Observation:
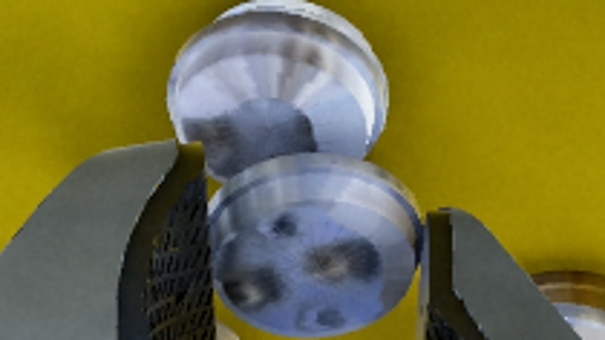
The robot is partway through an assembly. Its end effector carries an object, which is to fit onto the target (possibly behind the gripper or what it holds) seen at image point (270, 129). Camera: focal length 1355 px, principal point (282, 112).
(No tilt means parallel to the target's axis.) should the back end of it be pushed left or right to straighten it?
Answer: left
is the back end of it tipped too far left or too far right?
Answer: right
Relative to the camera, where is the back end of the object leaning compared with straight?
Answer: Toward the camera
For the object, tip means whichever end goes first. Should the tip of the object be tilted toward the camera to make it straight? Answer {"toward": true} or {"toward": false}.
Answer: {"toward": true}
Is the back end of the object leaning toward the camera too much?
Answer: Yes
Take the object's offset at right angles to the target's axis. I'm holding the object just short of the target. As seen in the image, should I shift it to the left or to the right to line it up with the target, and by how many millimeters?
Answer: To the left, 6.6 mm
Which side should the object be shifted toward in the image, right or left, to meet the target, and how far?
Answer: Left, 6.6 mm
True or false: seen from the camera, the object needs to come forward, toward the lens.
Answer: True
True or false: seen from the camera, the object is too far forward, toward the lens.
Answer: False
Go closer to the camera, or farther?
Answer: Closer.
